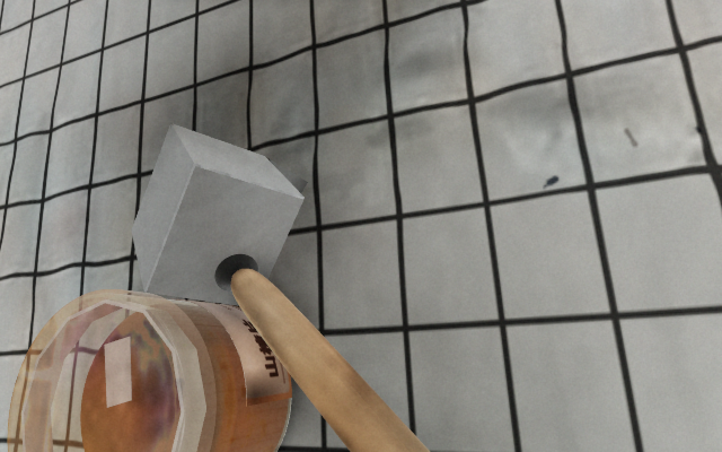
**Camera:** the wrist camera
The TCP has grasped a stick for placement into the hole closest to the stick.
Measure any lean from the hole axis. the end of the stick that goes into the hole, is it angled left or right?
left
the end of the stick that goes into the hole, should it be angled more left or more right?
right
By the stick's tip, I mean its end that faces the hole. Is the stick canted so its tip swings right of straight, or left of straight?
Left
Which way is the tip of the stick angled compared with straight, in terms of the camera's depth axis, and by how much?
Toward the camera, 18°
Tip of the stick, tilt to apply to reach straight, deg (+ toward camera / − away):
-18°
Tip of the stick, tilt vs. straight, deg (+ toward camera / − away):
18°
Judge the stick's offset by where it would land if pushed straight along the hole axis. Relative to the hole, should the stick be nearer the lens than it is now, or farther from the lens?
Farther
